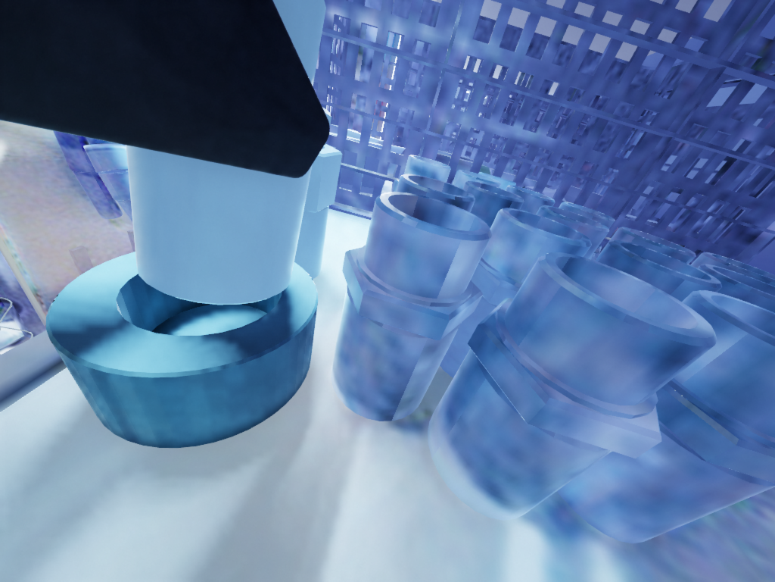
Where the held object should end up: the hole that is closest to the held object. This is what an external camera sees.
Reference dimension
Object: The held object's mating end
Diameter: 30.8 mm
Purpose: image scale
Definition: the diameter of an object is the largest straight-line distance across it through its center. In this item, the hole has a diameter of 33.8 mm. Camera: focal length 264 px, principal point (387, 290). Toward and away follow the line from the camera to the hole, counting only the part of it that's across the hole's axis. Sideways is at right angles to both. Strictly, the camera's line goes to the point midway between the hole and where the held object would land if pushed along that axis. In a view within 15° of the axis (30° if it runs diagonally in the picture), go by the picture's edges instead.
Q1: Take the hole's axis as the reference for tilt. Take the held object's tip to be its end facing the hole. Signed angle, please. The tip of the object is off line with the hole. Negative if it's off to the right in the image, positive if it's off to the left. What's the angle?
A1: 7.5°
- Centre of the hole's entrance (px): (210, 288)
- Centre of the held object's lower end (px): (223, 271)

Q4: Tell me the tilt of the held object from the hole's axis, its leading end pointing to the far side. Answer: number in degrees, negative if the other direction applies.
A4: -3.3

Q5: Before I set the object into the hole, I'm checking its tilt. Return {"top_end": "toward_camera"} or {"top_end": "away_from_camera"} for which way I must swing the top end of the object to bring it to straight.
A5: {"top_end": "toward_camera"}
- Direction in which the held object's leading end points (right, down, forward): [-0.32, 0.85, 0.42]
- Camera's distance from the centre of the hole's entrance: 8.0 cm
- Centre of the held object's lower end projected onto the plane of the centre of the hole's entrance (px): (225, 289)
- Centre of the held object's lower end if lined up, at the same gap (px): (207, 269)
